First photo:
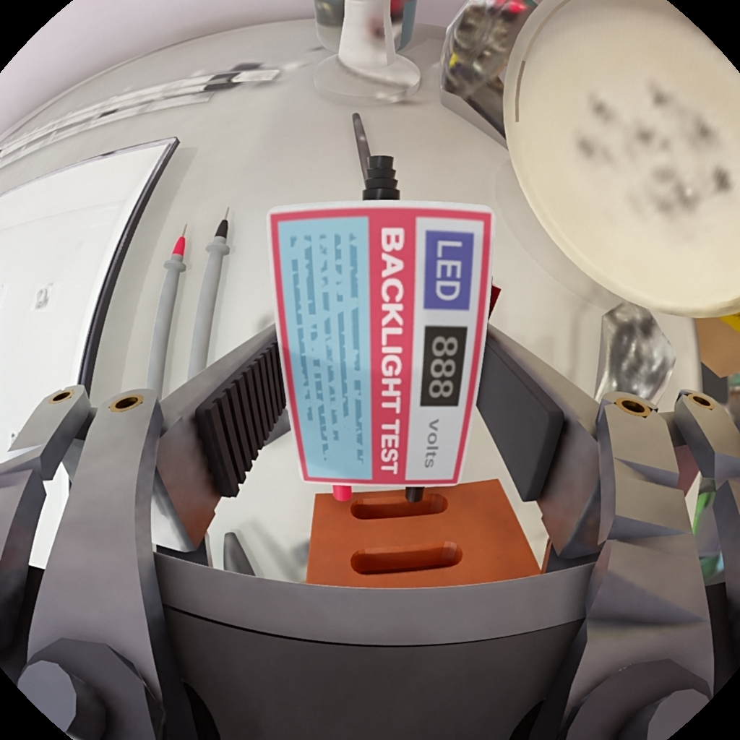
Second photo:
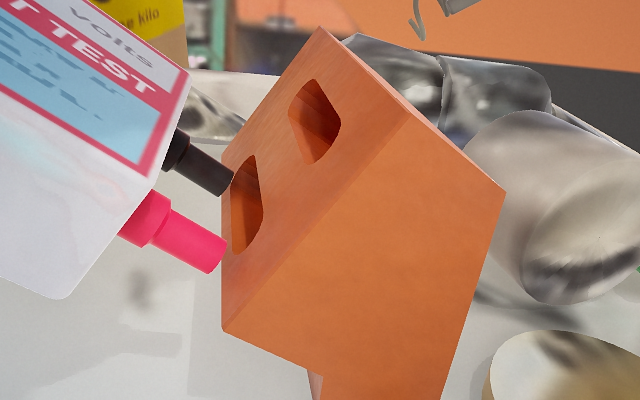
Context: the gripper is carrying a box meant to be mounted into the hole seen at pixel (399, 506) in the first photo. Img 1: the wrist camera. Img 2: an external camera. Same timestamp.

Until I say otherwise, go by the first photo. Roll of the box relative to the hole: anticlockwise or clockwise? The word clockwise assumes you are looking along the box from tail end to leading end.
clockwise
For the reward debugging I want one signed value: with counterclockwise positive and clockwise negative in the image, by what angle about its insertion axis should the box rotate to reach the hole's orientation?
5°
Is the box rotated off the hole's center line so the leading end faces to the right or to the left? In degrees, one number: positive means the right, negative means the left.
-1
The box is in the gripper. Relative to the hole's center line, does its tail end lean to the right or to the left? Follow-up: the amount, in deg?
right, 1 deg
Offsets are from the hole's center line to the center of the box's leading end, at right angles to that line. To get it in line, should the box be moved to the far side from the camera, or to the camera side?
To the camera side, 2 mm.
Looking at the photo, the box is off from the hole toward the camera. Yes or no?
No
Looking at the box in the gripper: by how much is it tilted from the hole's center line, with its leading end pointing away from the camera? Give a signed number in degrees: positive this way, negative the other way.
1
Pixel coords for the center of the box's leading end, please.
(378, 495)
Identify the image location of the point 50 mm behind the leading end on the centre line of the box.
(378, 392)
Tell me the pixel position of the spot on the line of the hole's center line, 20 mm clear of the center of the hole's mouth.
(400, 473)
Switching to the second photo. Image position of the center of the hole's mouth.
(244, 199)
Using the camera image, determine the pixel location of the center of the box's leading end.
(220, 216)
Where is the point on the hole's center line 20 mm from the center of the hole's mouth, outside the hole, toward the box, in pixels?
(173, 156)
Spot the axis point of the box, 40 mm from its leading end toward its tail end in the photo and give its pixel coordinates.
(52, 115)
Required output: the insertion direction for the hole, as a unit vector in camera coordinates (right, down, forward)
[0.76, 0.49, 0.42]
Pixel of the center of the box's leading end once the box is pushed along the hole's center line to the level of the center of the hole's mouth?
(238, 226)
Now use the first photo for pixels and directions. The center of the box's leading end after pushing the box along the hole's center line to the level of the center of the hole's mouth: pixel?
(378, 502)
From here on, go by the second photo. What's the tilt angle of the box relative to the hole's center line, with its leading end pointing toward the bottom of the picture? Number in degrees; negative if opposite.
1
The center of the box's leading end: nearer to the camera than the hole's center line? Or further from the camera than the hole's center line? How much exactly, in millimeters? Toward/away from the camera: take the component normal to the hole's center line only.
nearer, 7 mm
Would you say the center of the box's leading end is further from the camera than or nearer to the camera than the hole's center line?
nearer
